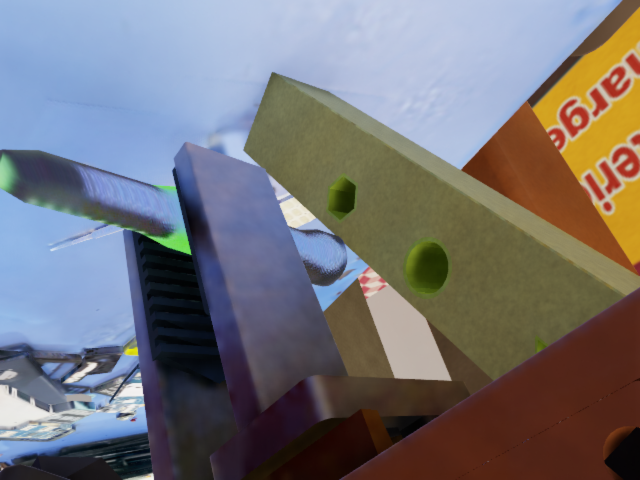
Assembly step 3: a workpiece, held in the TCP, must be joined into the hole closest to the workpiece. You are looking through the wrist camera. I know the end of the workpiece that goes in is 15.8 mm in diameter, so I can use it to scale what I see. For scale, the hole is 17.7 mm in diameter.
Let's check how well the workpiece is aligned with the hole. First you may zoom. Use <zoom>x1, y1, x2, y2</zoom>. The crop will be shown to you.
<zoom>320, 130, 560, 370</zoom>
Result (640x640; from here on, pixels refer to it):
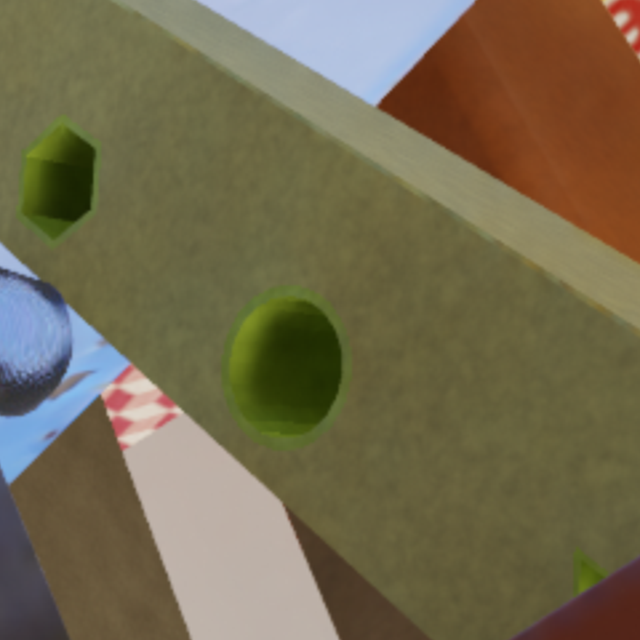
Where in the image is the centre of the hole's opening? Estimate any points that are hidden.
(283, 367)
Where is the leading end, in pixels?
(39, 352)
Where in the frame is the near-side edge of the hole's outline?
(342, 372)
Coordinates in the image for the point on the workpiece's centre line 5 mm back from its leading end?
(6, 343)
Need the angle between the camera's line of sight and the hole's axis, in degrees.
39°
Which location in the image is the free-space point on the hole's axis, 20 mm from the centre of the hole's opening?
(173, 356)
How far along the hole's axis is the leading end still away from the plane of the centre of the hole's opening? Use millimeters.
35 mm
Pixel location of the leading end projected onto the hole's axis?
(80, 347)
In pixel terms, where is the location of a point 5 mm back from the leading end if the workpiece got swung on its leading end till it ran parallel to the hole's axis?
(5, 349)
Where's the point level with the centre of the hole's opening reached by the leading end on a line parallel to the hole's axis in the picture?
(242, 371)
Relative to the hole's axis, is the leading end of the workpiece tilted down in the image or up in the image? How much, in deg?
Down, 8°
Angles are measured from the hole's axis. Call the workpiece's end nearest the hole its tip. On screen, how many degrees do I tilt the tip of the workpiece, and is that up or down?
8°, up
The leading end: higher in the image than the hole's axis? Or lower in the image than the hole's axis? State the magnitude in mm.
Lower, 1 mm
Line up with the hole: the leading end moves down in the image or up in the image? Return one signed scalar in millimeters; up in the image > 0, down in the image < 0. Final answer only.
1
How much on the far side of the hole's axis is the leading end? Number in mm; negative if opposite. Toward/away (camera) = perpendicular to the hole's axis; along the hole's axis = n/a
7
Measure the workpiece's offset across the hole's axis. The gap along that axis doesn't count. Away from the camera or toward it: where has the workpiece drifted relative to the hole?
Away from it
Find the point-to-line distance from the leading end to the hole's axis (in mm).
7 mm
